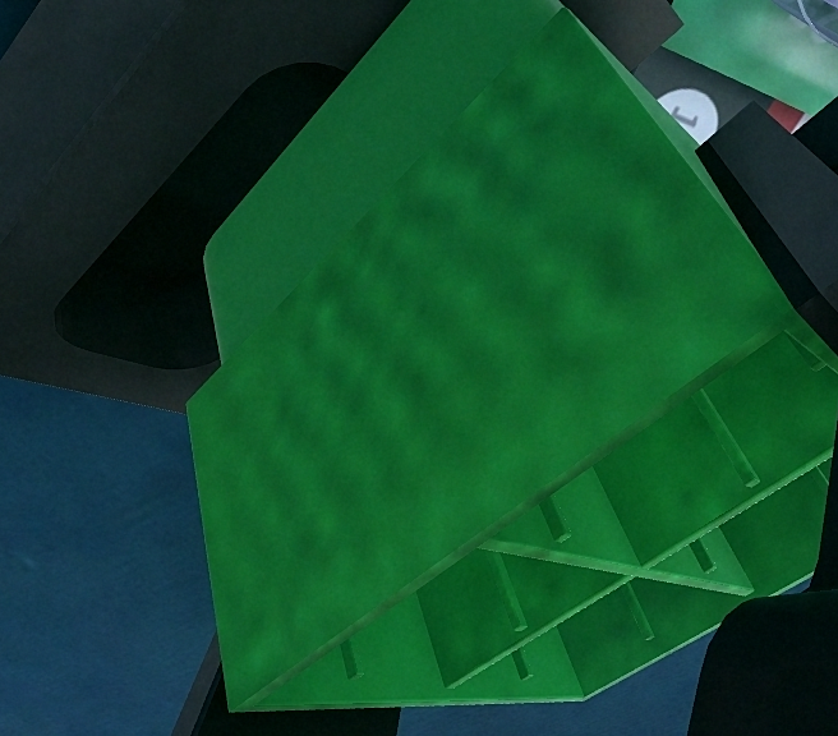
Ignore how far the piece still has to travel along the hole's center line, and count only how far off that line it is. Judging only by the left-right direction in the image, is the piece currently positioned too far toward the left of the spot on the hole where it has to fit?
No

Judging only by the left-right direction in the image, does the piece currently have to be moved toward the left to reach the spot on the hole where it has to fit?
Yes

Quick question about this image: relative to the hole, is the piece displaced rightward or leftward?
It's displaced rightward.

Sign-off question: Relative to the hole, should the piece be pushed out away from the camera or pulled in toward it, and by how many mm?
Out away from the camera, 8.2 mm

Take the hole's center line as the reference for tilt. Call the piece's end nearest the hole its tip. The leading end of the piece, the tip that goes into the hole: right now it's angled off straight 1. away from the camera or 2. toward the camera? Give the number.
1

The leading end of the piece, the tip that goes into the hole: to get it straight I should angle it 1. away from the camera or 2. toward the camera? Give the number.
2

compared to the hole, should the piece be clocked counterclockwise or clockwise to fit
clockwise
